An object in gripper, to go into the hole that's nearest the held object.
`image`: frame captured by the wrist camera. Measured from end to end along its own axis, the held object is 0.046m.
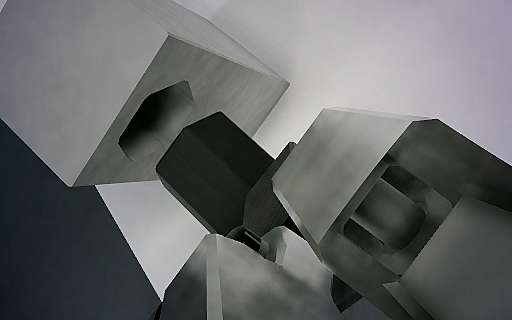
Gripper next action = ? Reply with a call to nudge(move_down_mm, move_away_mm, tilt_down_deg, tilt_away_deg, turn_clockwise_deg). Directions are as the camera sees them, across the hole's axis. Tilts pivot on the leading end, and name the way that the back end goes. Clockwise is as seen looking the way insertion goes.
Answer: nudge(0.4, -0.1, -2, -1, 0)
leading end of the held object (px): [190, 147]
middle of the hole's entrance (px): [158, 122]
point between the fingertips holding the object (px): [257, 205]
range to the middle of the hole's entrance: 12.6 cm
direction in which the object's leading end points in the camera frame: [-0.71, -0.65, 0.28]

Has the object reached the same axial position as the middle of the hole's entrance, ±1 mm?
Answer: no
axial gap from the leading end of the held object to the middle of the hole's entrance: 10 mm
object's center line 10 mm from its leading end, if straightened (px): [221, 174]
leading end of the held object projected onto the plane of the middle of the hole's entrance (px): [160, 121]
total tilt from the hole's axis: 2°
